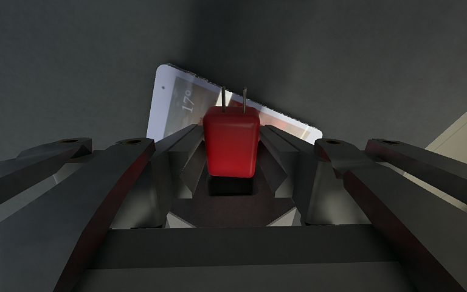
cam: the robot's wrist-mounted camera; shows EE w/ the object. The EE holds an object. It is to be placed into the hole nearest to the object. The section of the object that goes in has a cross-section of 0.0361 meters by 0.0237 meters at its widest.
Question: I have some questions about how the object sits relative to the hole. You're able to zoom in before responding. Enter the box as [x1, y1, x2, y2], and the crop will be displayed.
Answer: [80, 80, 270, 270]
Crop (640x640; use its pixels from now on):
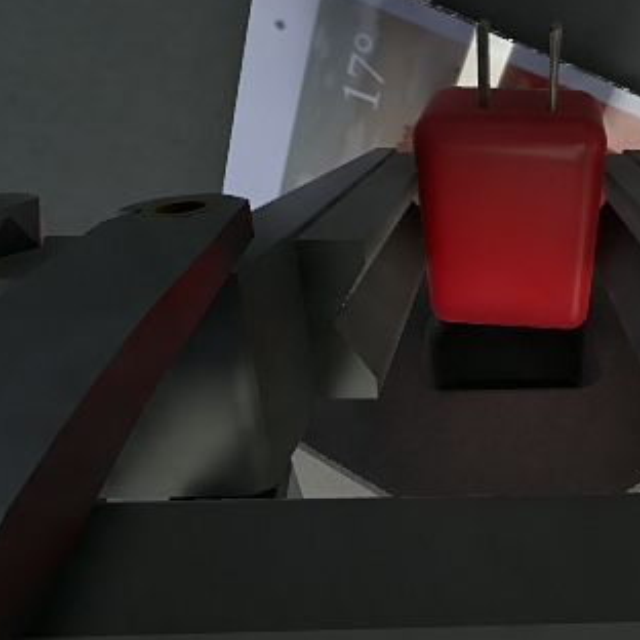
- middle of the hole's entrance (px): (508, 344)
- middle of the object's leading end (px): (510, 298)
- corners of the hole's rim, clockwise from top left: (429, 309), (585, 307), (605, 387), (412, 391)
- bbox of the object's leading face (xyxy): [433, 267, 580, 334]
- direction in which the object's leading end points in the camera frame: [0.00, 0.83, 0.56]
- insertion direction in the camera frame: [0.00, 0.89, 0.46]
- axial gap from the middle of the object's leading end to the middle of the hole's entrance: 3.8 mm
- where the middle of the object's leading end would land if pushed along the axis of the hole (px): (510, 310)
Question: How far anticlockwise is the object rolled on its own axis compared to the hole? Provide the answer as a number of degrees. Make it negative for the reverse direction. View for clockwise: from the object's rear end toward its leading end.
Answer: -6
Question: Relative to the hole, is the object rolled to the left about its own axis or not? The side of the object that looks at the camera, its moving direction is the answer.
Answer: yes
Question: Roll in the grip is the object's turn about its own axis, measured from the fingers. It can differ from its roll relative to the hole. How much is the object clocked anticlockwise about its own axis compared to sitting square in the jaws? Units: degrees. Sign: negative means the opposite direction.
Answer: -6
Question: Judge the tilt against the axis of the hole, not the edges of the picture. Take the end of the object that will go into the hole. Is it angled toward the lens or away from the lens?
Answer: Away from the lens
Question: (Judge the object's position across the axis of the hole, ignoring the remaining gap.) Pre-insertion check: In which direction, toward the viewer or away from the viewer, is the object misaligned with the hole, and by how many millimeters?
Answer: Away from the viewer, 12.3 mm
